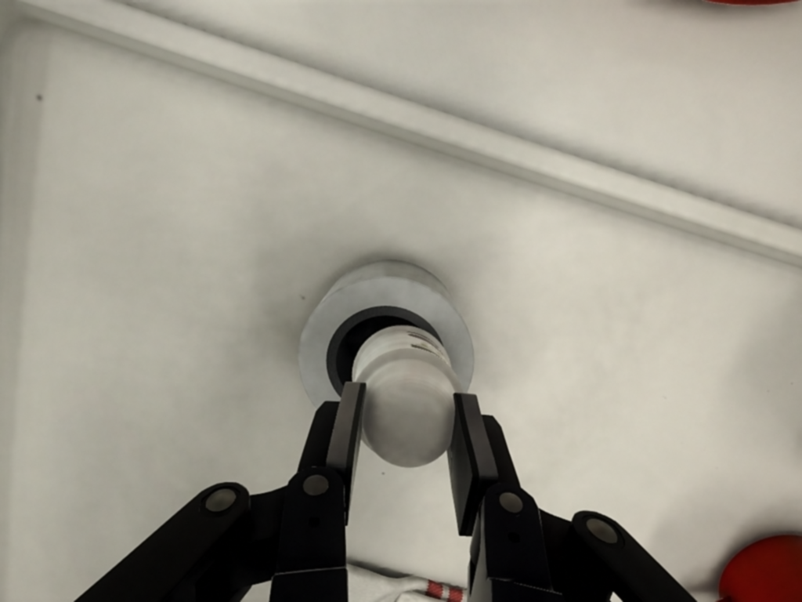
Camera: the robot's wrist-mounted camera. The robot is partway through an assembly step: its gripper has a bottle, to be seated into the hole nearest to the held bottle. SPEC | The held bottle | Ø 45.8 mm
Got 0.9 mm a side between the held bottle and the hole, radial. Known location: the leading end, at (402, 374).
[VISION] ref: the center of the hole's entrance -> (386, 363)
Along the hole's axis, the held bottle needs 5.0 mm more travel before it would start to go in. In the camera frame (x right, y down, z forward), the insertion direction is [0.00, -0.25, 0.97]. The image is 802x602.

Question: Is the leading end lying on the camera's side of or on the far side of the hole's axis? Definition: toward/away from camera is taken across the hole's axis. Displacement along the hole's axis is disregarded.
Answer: Far side
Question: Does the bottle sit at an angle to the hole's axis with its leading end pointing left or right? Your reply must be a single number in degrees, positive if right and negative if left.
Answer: -2
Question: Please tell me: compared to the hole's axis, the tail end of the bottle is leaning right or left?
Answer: Right
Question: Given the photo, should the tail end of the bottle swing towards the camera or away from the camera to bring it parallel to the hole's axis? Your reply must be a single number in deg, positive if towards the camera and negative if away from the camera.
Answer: -12
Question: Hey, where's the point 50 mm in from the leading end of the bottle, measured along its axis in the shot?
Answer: (407, 406)
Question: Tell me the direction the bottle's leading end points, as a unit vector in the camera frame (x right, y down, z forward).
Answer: [-0.04, -0.04, 1.00]
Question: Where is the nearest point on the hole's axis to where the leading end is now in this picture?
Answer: (385, 367)
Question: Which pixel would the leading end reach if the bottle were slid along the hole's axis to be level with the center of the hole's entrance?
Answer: (402, 370)
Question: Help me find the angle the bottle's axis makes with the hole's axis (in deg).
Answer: 12 degrees
